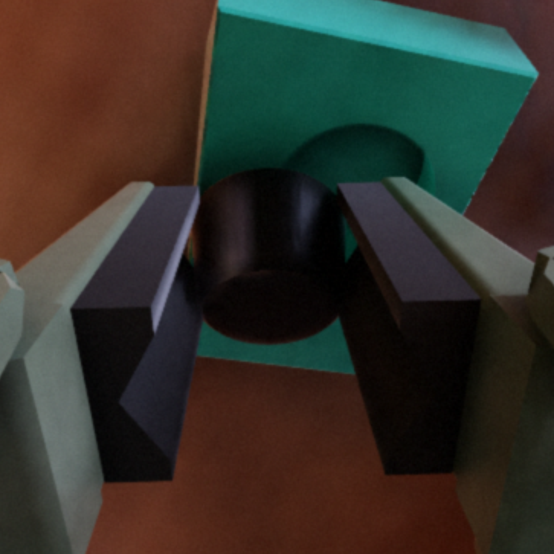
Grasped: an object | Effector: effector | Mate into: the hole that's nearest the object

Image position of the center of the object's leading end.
(268, 224)
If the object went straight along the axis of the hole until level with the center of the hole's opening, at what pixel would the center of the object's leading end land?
(268, 202)
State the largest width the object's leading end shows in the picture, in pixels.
154
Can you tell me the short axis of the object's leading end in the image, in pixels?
105
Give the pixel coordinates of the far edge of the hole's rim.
(353, 262)
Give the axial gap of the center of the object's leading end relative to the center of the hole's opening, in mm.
7.1
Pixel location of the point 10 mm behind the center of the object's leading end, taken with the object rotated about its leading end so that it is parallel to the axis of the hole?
(268, 259)
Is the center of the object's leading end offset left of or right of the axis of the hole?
Left
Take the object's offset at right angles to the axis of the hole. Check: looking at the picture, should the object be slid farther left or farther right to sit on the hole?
Farther right
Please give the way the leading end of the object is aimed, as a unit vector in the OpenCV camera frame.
[-0.03, -0.85, 0.52]
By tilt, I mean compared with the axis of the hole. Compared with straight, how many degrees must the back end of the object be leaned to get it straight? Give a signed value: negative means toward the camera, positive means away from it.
-11°
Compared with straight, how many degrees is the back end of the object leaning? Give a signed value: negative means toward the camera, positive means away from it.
+11°
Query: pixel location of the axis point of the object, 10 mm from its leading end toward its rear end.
(269, 266)
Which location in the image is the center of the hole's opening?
(352, 200)
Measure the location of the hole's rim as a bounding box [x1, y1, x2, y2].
[271, 124, 435, 262]
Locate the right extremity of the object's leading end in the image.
(345, 216)
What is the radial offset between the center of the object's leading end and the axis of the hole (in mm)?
16.5
